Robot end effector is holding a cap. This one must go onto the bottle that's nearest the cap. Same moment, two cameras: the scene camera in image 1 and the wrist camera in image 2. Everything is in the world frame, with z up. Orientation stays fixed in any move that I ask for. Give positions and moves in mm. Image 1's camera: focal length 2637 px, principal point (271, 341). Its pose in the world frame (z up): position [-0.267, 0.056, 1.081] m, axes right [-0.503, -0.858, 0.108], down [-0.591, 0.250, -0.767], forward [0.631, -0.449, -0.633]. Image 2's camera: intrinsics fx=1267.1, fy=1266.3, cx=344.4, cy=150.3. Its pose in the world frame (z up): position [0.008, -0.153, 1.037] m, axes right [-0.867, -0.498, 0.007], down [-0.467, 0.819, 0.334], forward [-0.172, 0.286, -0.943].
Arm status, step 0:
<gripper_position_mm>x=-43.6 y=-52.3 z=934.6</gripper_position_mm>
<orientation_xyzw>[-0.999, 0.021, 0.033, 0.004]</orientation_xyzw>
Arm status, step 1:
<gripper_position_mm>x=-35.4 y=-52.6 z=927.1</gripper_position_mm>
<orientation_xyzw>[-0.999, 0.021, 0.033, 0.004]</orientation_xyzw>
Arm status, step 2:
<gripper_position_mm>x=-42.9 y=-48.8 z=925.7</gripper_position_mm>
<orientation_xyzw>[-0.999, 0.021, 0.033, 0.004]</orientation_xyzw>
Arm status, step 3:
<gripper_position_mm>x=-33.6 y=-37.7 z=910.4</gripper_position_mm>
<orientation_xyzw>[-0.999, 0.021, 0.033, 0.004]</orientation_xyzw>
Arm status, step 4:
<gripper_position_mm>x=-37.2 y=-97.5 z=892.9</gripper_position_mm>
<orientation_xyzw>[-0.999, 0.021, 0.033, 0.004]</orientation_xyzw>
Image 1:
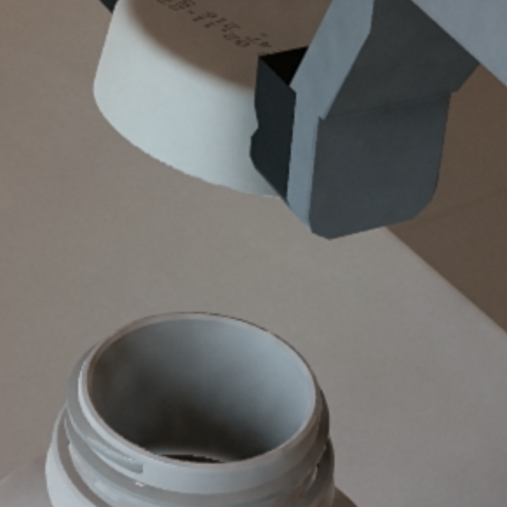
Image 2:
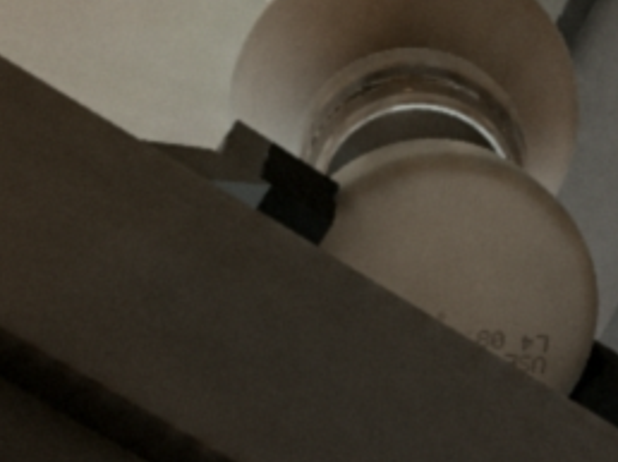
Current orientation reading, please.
[-0.999, 0.021, 0.033, 0.004]
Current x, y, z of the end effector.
x=-37.2 y=-97.5 z=892.9
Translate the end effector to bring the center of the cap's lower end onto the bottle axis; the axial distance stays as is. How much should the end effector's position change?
x=-2.6 y=2.9 z=0.0
